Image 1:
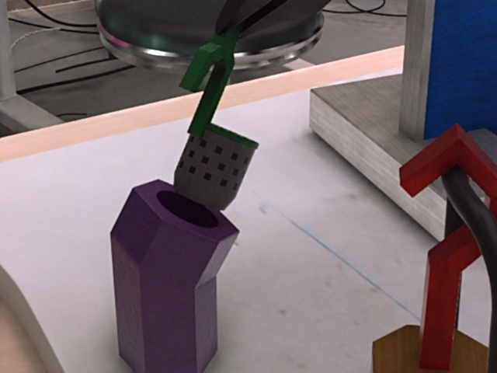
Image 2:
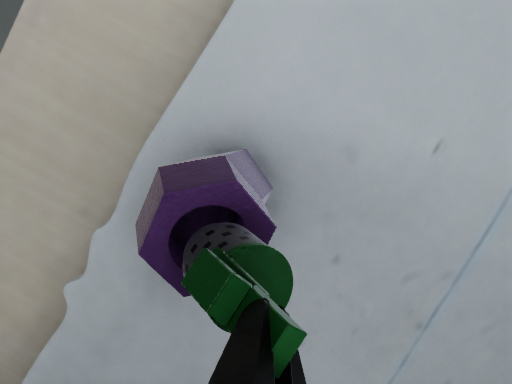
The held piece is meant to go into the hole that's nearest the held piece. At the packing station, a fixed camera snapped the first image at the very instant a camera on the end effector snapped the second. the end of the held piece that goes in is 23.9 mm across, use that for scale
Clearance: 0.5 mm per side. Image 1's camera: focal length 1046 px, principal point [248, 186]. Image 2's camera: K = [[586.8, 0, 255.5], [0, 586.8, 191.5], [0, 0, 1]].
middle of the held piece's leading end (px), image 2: [214, 254]
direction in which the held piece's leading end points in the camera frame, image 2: [-0.40, -0.25, 0.88]

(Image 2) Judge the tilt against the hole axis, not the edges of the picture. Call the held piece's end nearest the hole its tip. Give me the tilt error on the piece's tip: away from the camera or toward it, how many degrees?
Away from the camera, 7°

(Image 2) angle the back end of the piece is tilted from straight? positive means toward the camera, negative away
+7°

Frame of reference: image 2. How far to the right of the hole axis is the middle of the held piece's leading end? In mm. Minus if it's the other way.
0.4
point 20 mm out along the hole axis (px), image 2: [220, 277]
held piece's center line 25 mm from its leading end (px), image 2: [247, 287]

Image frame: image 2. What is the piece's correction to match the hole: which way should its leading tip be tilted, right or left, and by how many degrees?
Right, 13 degrees

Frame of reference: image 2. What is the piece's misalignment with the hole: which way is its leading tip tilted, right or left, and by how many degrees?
Left, 13 degrees
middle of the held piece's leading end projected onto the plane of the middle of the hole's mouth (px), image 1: [192, 211]
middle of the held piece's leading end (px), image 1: [198, 200]
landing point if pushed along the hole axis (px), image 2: [212, 246]

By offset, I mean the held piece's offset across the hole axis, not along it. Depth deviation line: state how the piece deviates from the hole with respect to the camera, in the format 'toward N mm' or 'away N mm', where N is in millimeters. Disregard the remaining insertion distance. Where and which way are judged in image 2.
away 2.0 mm

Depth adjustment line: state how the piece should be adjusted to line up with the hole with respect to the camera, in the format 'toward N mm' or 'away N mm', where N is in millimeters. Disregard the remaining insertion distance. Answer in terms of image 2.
toward 2.0 mm
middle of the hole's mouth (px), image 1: [187, 209]
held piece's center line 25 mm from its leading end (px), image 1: [225, 136]
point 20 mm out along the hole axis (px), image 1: [212, 162]
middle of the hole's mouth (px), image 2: [209, 241]

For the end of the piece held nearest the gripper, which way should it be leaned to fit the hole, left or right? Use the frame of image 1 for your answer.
right

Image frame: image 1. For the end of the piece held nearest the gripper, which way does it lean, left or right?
left
